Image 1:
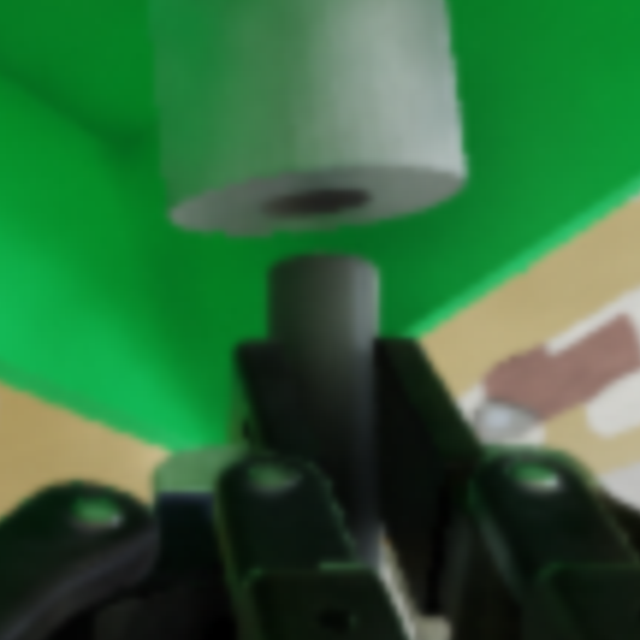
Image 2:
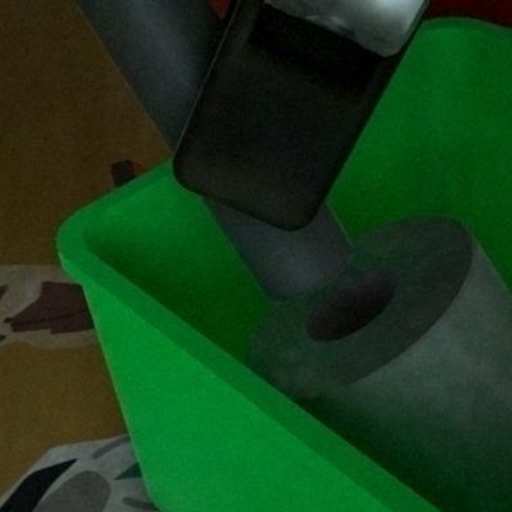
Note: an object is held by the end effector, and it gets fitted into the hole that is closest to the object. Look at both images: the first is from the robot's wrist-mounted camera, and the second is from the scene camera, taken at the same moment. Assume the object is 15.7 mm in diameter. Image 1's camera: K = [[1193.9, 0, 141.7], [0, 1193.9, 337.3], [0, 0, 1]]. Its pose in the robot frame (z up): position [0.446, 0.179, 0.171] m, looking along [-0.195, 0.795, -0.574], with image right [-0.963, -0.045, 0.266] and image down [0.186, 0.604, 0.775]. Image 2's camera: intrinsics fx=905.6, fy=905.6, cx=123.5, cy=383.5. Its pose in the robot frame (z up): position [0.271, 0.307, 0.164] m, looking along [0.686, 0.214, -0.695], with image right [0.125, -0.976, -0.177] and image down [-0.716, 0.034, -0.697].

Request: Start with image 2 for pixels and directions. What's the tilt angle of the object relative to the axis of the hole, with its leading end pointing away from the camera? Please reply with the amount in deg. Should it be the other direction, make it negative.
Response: -4.6
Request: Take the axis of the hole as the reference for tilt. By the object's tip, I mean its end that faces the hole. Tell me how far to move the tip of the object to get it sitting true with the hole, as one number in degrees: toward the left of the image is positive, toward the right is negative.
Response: -5.3°
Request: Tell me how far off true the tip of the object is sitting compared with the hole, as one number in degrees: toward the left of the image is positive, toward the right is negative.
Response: 5.3°
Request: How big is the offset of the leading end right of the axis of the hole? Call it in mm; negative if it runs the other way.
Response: -2.2
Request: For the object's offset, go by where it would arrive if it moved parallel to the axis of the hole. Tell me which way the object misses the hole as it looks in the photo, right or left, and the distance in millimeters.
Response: Left, 2.2 millimeters
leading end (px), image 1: (320, 263)
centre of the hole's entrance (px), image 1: (313, 203)
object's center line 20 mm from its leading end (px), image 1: (322, 401)
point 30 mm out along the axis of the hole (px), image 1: (334, 413)
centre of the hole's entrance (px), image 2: (350, 304)
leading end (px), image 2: (311, 276)
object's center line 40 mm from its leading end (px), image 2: (175, 56)
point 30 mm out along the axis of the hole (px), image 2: (243, 163)
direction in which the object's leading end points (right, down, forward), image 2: [0.56, 0.75, 0.34]
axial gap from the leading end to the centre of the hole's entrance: 8.3 mm
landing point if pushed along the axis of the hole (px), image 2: (339, 312)
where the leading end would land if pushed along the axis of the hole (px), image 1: (314, 207)
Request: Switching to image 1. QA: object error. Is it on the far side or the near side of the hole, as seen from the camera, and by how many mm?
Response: Far side, 2.2 mm
